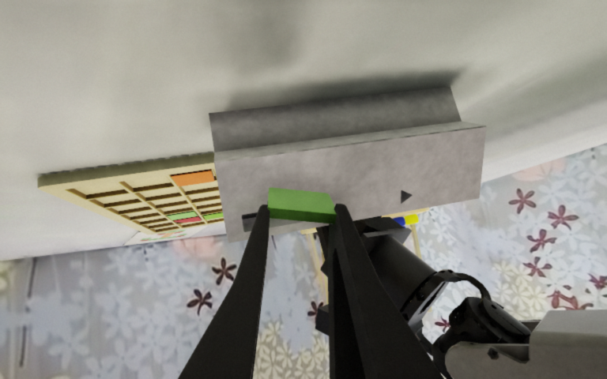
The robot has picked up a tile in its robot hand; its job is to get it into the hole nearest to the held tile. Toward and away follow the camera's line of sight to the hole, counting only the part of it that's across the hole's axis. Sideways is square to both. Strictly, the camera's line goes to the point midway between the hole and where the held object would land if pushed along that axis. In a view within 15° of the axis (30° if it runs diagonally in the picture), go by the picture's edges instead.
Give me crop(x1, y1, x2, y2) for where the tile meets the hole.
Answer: crop(240, 90, 400, 250)
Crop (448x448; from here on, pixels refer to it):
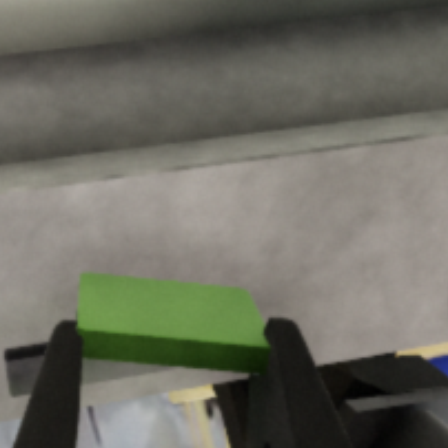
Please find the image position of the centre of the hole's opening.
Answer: [98, 358]
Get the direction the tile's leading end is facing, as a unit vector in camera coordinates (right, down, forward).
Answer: [-0.08, -0.29, 0.95]
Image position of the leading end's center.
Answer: [163, 291]
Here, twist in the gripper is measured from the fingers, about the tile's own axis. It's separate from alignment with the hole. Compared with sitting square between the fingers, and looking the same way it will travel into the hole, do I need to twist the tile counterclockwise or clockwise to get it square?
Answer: counterclockwise
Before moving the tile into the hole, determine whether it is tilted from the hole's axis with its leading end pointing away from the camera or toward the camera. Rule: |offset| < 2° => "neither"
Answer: Away
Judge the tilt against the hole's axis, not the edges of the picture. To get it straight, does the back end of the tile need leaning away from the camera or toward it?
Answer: Away from the camera
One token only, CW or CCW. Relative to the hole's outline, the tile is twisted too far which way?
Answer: CW
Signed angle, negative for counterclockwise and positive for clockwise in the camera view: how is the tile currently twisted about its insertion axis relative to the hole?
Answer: 12°
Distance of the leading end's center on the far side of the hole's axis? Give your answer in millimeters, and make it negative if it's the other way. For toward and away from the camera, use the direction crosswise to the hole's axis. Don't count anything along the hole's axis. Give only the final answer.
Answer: -9.8
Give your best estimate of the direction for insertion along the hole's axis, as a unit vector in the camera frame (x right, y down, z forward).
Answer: [-0.23, -0.30, 0.92]
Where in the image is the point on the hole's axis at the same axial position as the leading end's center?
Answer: [109, 386]
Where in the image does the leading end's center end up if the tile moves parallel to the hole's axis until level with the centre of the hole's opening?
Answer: [147, 269]
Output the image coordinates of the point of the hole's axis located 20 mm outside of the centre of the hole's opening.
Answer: [119, 412]
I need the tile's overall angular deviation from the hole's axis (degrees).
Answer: 9
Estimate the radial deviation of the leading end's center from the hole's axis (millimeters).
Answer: 16.8
